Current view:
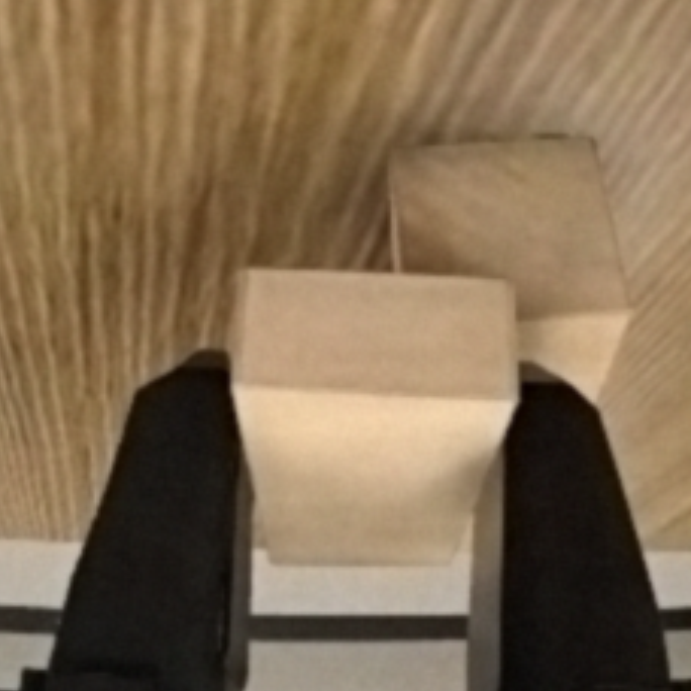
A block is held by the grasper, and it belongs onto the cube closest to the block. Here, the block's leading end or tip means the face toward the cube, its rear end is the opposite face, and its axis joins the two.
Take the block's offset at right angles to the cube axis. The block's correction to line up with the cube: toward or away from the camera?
Away
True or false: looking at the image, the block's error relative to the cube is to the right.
False
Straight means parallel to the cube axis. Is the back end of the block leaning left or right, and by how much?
Left, 4°
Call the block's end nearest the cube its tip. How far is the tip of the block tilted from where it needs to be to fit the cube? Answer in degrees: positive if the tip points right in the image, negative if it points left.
+4°
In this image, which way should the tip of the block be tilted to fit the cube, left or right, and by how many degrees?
Left, 4 degrees
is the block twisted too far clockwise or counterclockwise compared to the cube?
clockwise
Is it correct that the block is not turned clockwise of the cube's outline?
No
